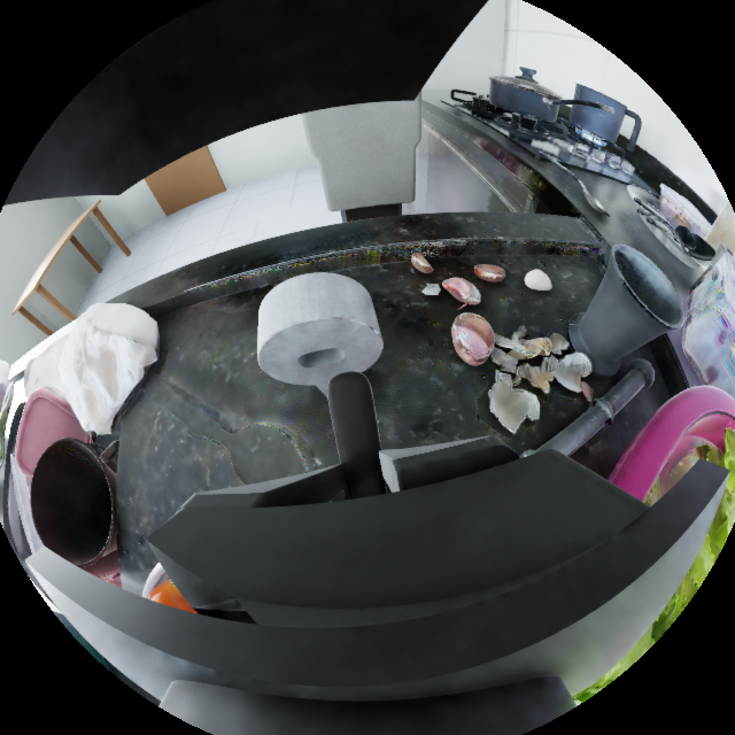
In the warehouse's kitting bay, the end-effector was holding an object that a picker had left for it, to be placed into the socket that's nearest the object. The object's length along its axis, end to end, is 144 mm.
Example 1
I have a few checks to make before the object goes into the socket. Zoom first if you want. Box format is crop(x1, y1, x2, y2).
crop(230, 270, 490, 530)
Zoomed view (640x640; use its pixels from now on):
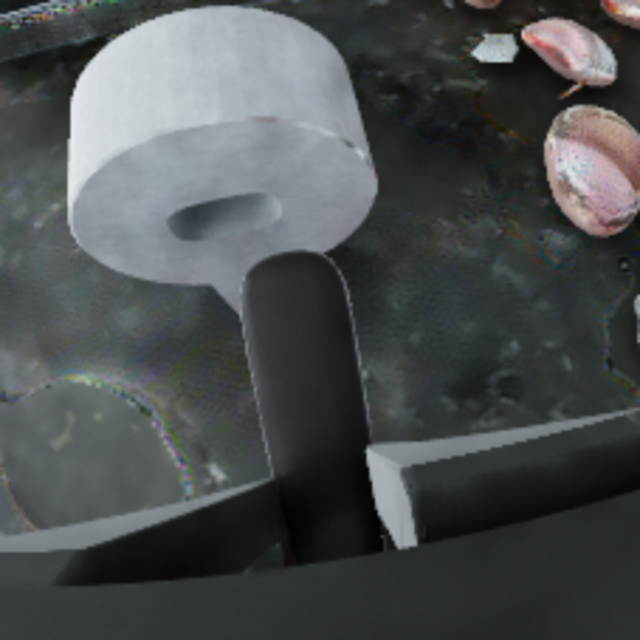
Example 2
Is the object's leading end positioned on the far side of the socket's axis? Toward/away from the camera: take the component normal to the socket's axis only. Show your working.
Leading end at (286, 253), socket at (225, 218)
Gap along the axis ≈ 10.7 mm
Pushed straight in, it lands at (277, 202)
Its miss has a component of 7.7 px to the near side
Scale that way ≈ 2.75 px/mm
Offset = 7.7 / 2.75 = 2.8 mm
Answer: no
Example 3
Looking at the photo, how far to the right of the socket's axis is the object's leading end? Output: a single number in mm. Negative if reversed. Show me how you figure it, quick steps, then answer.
Leading end at (286, 253), socket at (225, 218)
Gap along the axis ≈ 10.7 mm
Pushed straight in, it lands at (277, 202)
Its miss has a component of 54.0 px right
Scale that way ≈ 5.38 px/mm
Offset = 54.0 / 5.38 = 10.0 mm
Answer: +10.0
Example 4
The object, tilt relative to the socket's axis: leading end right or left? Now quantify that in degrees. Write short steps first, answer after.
Leading end at (286, 253)
30 mm back along its center line: (316, 423)
If it were straight, that would be at (316, 419)
The difference has a component of 0.9 px right
At about 6.05 px/mm, that's 0.9 / 6.05 = 0.1 mm
Its tail end leans asin(0.1 / 30) = 0° that way
Answer: 0 degrees
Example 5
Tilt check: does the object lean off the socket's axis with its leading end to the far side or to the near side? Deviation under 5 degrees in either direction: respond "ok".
near side
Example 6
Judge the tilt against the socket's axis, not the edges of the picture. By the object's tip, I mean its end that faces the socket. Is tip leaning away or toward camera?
toward
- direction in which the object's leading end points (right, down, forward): [-0.18, -0.95, 0.24]
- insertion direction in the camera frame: [-0.19, -0.87, 0.45]
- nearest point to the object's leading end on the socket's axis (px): (231, 269)
